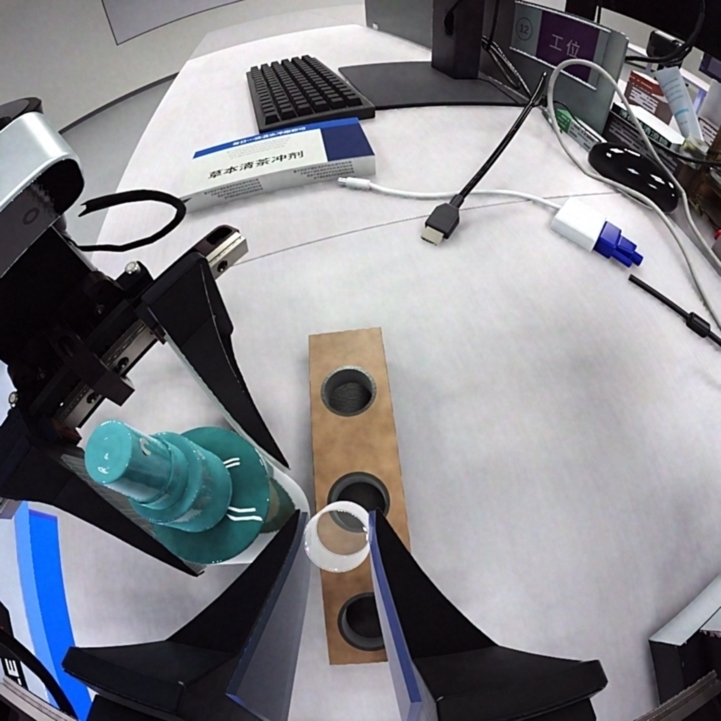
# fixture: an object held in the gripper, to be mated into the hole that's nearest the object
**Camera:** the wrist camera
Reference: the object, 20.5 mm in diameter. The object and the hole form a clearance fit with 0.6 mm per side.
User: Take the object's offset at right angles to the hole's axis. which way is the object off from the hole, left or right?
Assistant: left
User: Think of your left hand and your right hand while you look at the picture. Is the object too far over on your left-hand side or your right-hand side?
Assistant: It's too far over on the left-hand side.
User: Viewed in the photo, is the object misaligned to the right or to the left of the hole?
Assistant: Left
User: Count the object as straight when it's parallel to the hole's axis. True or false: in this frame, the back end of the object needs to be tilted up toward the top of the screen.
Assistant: True
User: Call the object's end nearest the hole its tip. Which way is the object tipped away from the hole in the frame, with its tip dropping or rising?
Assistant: rising
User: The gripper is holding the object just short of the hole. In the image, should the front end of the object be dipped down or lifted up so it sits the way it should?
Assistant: down
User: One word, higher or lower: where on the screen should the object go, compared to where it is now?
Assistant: higher
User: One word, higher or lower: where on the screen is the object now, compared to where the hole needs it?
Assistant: lower
